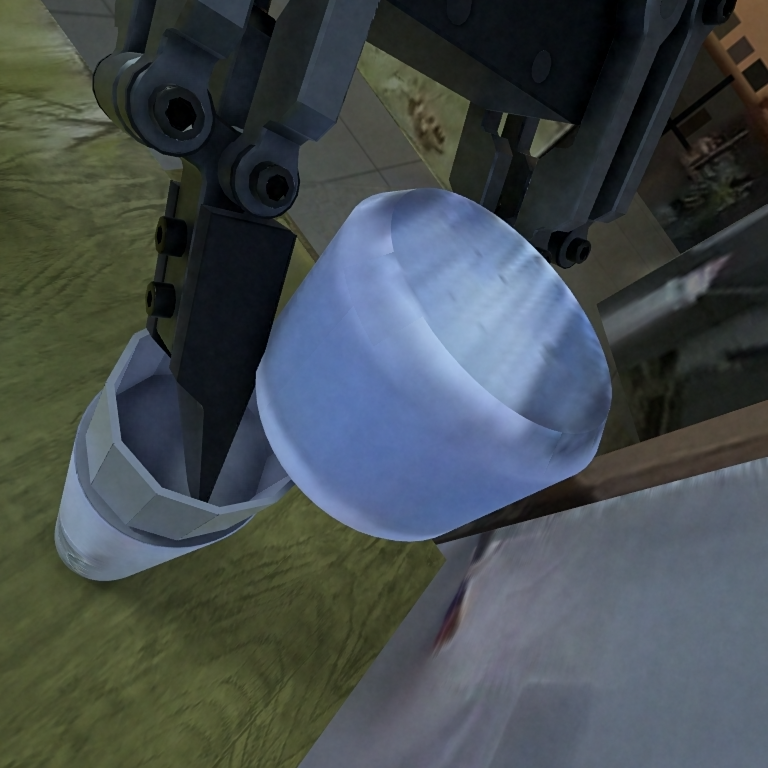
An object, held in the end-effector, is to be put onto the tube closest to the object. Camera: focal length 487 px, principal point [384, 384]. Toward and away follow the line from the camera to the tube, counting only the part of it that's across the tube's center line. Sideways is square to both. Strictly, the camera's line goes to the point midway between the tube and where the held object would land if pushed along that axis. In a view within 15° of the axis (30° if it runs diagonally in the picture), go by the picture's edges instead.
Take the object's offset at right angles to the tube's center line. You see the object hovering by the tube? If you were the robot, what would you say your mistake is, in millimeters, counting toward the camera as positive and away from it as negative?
-10.7 mm
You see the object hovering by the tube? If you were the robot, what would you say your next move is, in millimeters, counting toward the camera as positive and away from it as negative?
+10.7 mm
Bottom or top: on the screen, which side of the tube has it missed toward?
bottom
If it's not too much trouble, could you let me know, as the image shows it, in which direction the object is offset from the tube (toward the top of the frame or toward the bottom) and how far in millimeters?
Toward the bottom of the frame, 20.1 mm
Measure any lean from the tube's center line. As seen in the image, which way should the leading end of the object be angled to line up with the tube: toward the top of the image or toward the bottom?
top
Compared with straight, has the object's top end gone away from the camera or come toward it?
Away
